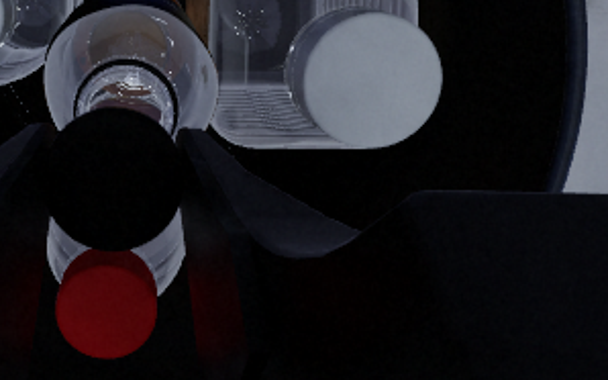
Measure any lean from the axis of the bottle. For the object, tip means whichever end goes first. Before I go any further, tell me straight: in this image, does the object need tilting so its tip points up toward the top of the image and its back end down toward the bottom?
Yes
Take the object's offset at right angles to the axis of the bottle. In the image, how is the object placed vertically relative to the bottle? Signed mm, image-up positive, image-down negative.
-4.4 mm
